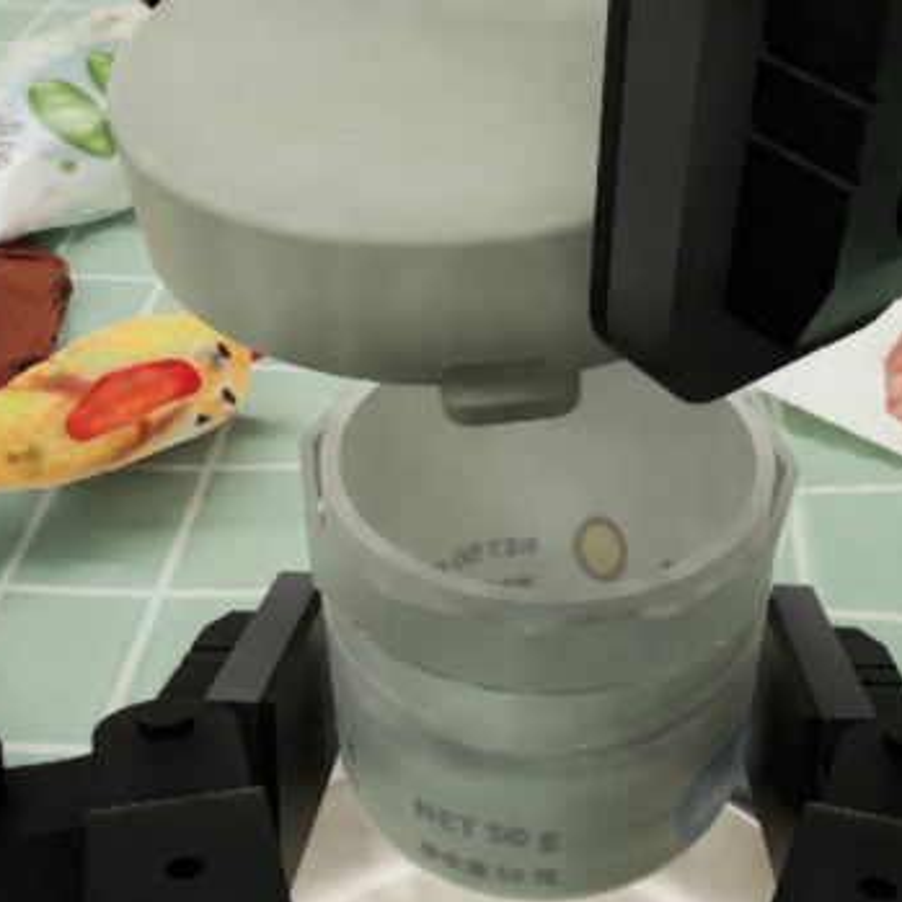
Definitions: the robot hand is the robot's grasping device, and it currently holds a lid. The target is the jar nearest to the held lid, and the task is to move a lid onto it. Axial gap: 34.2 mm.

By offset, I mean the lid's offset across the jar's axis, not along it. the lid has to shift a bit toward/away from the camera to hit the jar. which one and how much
away, 11.4 mm
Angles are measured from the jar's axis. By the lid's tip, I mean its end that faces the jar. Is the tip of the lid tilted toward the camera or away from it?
away
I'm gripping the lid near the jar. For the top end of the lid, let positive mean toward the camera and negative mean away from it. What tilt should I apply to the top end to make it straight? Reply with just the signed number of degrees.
-5
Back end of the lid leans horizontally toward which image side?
Left
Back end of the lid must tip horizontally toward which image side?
Right
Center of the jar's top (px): [548, 444]
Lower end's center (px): [483, 185]
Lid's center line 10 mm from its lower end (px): [472, 66]
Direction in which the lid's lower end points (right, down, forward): [0.05, 0.72, 0.69]
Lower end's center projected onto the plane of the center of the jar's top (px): [487, 517]
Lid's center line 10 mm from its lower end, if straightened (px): [482, 61]
